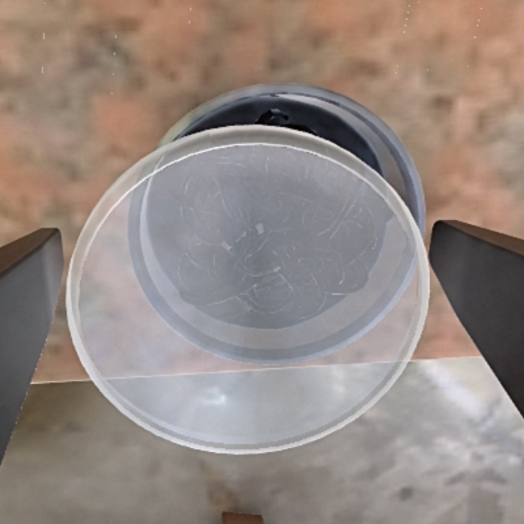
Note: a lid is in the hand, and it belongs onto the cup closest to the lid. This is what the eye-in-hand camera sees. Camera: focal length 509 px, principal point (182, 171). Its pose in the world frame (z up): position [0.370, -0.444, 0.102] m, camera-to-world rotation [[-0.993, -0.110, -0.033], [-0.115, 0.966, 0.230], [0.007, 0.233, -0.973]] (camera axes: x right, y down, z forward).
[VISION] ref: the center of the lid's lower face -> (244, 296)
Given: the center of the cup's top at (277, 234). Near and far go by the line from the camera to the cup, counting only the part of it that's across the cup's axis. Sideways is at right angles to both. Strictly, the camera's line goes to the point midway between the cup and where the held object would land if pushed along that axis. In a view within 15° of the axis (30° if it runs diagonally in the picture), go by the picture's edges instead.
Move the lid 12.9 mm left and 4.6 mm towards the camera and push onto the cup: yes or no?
No. That move goes the wrong way. Swing the lid's rear end 3° towards the camera, pivoting on its leading end. Move the lid 12.9 mm right and 4.6 mm towards the camera. Then slide it straight on.
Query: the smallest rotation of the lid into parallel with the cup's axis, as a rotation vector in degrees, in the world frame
[3, 1, 0]
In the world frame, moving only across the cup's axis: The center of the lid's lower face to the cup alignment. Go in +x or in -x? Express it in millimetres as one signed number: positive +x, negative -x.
-9.2
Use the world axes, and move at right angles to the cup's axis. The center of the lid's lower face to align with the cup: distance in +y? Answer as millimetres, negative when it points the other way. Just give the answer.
-10.2
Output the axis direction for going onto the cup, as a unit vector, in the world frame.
[0.00, 0.00, -1.00]
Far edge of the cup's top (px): (323, 359)
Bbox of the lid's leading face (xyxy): [71, 125, 419, 435]
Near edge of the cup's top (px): (223, 93)
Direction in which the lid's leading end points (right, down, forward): [-0.01, -0.29, 0.96]
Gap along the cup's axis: 16.5 mm
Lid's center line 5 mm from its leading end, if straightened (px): (247, 306)
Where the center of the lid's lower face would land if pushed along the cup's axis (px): (237, 266)
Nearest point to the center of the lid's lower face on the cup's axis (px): (290, 260)
